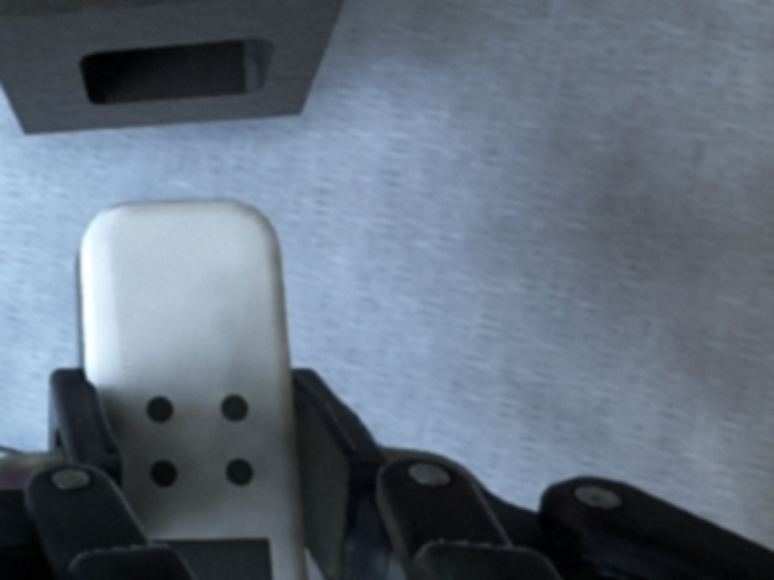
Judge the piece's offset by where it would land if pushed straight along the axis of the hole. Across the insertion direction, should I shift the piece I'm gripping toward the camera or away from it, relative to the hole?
I should shift it away from the camera.
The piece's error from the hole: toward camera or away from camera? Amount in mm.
Toward camera, 1.6 mm.
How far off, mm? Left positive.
2.8 mm
